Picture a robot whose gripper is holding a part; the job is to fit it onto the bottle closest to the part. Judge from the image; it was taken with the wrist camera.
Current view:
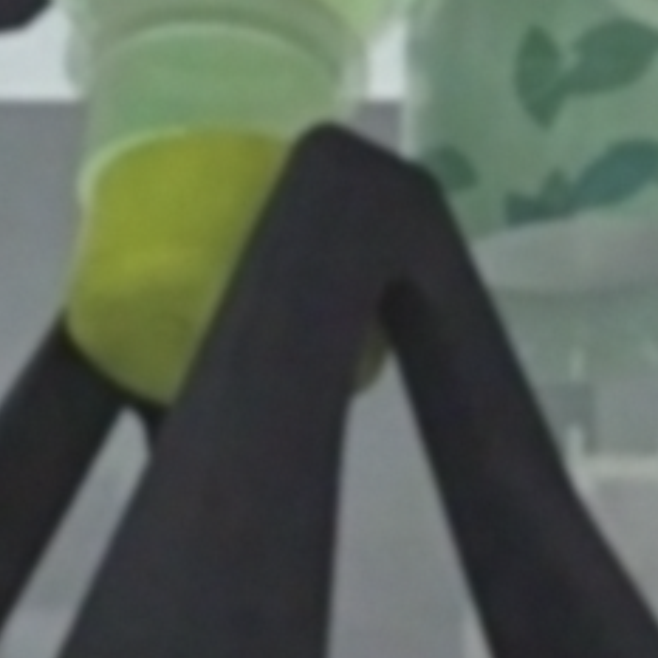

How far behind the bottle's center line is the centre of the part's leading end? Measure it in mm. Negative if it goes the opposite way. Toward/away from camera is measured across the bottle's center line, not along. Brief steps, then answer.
Leading end at [245, 226], bottle at [204, 201]
Gap along the axis ≈ 5.8 mm
Pushed straight on, it lands at [249, 175]
Its miss has a component of 29.6 px toward the viewer
Scale that way ≈ 5.29 px/mm
Offset = 29.6 / 5.29 = 5.6 mm
Answer: -5.6
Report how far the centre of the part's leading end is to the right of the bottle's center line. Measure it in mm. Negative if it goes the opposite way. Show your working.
Leading end at [245, 226], bottle at [204, 201]
Gap along the axis ≈ 5.8 mm
Pushed straight on, it lands at [249, 175]
Its miss has a component of 42.8 px to the right
Scale that way ≈ 10.13 px/mm
Offset = 42.8 / 10.13 = 4.2 mm
Answer: 4.2
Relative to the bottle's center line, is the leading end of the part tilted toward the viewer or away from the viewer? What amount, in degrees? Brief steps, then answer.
Leading end at [245, 226]
10 mm back along its center line: [230, 317]
If it were straight, that would be at [238, 320]
The difference has a component of 2.2 px toward the viewer
At about 4.86 px/mm, that's 2.2 / 4.86 = 0.5 mm
Its rear end leans asin(0.5 / 10) = 3° that way, so its leading end points away from the viewer
Answer: Away, 3°
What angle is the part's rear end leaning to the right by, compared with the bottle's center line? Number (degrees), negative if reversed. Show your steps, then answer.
Leading end at [245, 226]
10 mm back along its center line: [230, 317]
If it were straight, that would be at [238, 320]
The difference has a component of 9.2 px to the left
At about 10.96 px/mm, that's 9.2 / 10.96 = 0.8 mm
Its rear end leans asin(0.8 / 10) = 5° that way, so its leading end points to the right
Answer: -5
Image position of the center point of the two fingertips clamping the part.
[256, 214]
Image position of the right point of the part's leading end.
[403, 250]
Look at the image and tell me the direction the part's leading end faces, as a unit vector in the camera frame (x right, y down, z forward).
[0.14, -0.74, 0.66]
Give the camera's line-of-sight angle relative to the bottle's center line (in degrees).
59°
